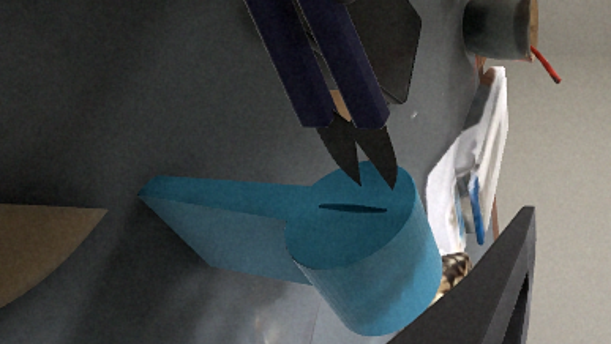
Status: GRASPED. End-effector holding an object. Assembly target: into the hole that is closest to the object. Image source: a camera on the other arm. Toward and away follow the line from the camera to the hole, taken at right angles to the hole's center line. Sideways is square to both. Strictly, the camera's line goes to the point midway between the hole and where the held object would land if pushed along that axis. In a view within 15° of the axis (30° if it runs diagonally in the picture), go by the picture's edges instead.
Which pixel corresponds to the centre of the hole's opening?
(352, 208)
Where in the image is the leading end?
(377, 188)
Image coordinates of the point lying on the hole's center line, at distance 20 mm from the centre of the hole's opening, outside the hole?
(332, 170)
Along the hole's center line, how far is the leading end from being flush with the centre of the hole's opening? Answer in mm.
3 mm
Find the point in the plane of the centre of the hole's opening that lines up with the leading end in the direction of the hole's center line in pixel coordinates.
(379, 194)
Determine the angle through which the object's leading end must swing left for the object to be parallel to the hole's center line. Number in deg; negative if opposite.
-0.4
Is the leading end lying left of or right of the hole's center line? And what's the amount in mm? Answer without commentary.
right, 9 mm
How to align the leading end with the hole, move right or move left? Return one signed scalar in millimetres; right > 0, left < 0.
-9
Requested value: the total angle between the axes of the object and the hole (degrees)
0.5°
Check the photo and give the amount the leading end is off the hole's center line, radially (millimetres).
9 mm
